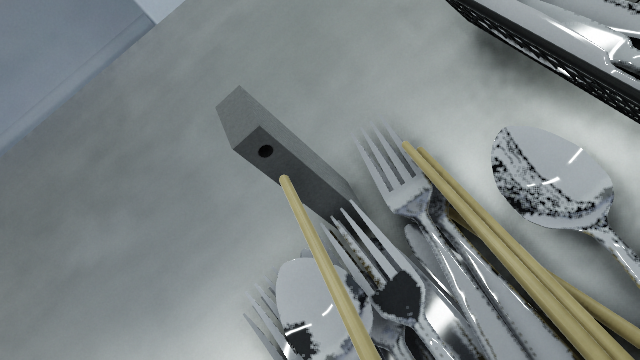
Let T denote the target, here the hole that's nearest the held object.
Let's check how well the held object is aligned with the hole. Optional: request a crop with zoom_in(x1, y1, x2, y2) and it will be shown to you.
zoom_in(230, 120, 340, 230)
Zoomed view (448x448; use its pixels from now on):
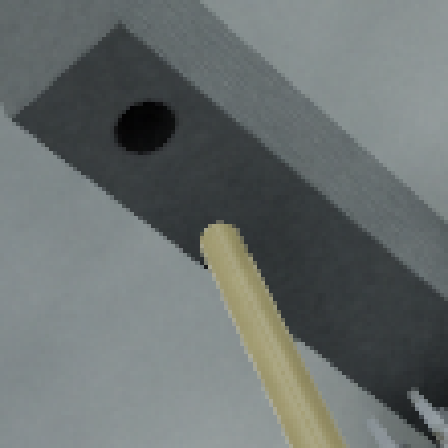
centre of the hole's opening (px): (145, 127)
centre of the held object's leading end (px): (215, 232)
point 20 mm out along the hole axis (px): (204, 250)
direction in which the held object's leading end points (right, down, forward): [-0.37, -0.68, 0.64]
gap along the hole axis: 12.2 mm
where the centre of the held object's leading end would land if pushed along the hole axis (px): (179, 159)
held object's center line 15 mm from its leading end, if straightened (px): (263, 330)
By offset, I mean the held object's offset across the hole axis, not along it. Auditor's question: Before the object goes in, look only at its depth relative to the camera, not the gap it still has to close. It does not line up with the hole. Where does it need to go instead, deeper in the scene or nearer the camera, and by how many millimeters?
Nearer the camera, 5.6 mm
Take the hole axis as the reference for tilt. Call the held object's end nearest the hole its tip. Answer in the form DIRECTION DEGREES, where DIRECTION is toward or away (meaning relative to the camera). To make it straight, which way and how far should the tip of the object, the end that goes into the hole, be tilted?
away 6.4
